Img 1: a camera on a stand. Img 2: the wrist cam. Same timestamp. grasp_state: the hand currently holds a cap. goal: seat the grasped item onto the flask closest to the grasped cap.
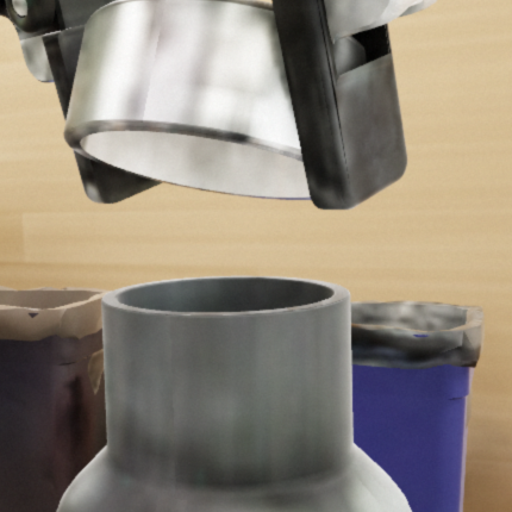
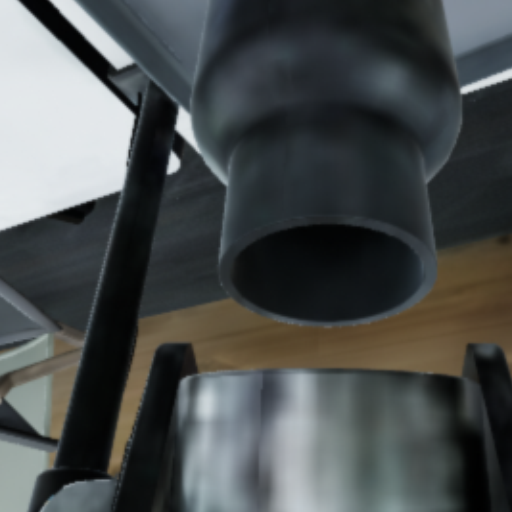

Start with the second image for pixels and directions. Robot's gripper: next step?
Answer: Swing the cap's tail end 16 degrees towards the camera, pivoting on its leading end. Shift the cap 4 mm away from the camera. Then slide it straight on.
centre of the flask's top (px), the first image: (223, 292)
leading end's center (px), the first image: (207, 167)
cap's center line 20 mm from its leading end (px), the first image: (225, 67)
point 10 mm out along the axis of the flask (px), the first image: (222, 241)
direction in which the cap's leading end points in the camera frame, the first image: [-0.18, 0.98, -0.11]
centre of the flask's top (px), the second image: (327, 278)
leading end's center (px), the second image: (328, 383)
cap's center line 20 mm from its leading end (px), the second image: (329, 502)
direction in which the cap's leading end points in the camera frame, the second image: [0.01, -0.91, 0.41]
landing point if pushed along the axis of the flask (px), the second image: (326, 270)
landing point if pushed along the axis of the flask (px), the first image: (211, 294)
